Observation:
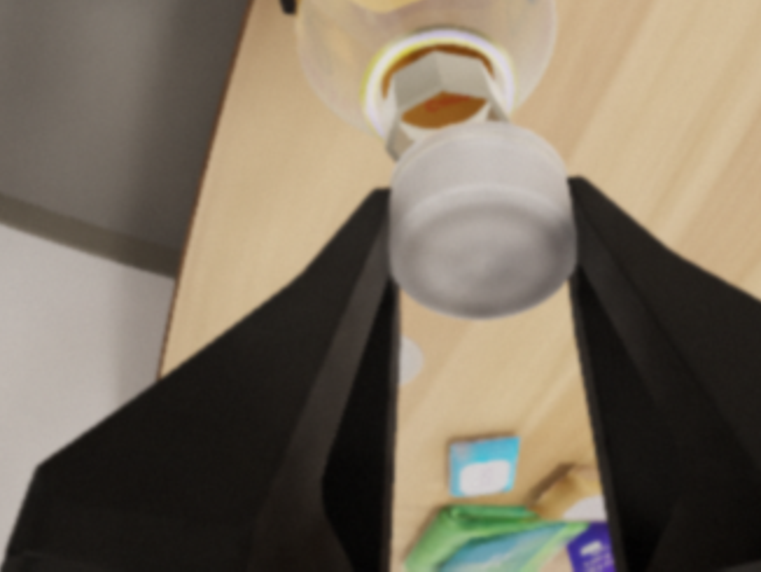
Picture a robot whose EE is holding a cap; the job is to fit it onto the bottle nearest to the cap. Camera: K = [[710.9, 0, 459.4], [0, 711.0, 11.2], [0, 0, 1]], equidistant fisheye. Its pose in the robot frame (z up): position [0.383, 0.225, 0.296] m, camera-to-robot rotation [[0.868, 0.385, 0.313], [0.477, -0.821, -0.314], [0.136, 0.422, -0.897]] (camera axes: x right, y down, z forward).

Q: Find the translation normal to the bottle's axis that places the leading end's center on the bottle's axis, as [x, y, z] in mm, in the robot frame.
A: [-2.4, -1.5, 0.0]
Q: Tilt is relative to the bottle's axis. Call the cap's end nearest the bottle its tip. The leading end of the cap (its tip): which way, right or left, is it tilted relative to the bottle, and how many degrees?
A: Right, 6.6°
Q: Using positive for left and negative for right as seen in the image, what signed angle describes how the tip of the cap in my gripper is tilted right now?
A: -6.6°
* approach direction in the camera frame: [-0.14, -0.42, 0.90]
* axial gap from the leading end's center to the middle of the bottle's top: 17 mm
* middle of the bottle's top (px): (449, 139)
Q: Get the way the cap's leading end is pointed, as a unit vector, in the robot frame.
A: [0.10, 0.06, -0.99]
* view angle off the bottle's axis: 36.0 degrees
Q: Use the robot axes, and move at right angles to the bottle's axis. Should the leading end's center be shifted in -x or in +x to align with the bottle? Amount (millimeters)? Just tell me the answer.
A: 2 mm -x
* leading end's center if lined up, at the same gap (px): (462, 197)
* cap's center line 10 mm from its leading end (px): (482, 236)
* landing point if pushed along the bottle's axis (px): (465, 137)
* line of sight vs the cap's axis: 40.0 degrees
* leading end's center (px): (479, 194)
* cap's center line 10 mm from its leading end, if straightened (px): (489, 235)
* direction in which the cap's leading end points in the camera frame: [-0.02, -0.42, 0.91]
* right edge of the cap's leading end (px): (569, 179)
